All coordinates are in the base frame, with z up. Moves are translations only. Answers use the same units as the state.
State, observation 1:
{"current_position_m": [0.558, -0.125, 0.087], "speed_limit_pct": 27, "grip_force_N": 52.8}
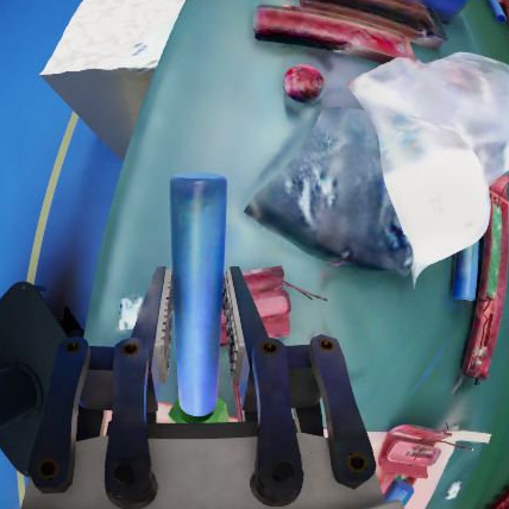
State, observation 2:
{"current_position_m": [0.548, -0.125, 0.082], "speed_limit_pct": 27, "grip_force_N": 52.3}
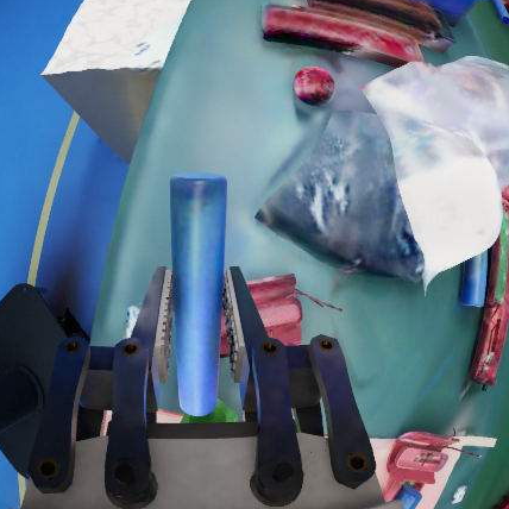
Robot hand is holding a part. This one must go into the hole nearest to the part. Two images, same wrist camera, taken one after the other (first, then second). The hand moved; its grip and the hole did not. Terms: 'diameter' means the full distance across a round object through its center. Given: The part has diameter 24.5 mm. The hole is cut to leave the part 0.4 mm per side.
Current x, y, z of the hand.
[0.548, -0.125, 0.082]
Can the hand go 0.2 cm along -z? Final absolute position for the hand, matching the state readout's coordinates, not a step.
[0.548, -0.125, 0.080]
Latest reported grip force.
52.3 N
